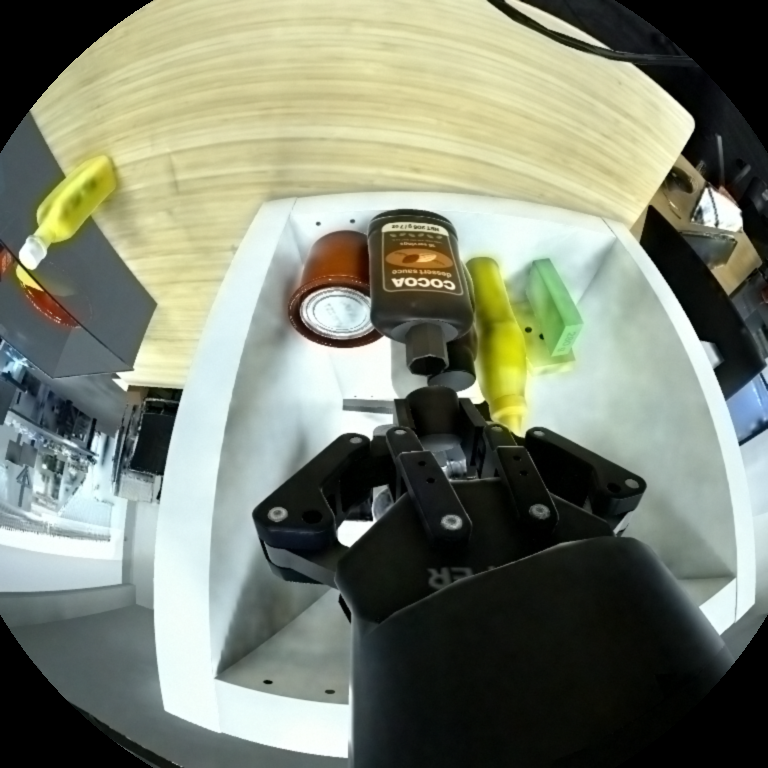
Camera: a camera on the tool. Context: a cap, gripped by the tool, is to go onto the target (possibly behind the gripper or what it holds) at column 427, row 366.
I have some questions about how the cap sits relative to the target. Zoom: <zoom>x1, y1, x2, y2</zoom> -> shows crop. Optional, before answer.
<zoom>370, 310, 530, 470</zoom>
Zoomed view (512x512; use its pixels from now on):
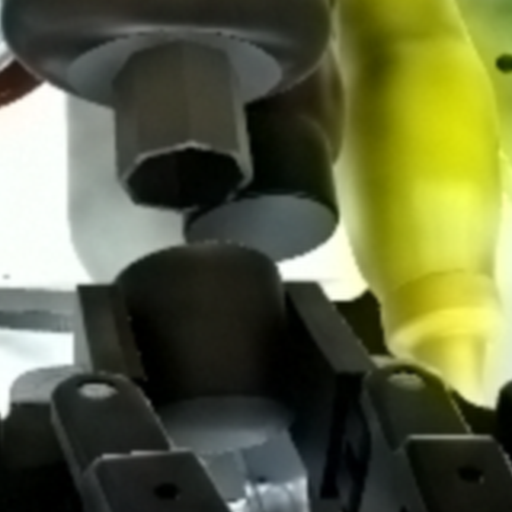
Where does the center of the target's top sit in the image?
(185, 180)
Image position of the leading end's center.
(195, 285)
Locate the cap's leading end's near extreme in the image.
(191, 241)
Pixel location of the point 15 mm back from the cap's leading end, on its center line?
(202, 364)
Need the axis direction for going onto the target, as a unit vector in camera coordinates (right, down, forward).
[-0.01, -0.88, 0.47]
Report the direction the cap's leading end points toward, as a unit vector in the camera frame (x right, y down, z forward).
[-0.02, -0.85, 0.52]
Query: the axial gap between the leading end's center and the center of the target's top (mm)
21.4
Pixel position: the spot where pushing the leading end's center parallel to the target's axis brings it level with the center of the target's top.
(186, 180)
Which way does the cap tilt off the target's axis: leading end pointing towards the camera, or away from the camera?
away
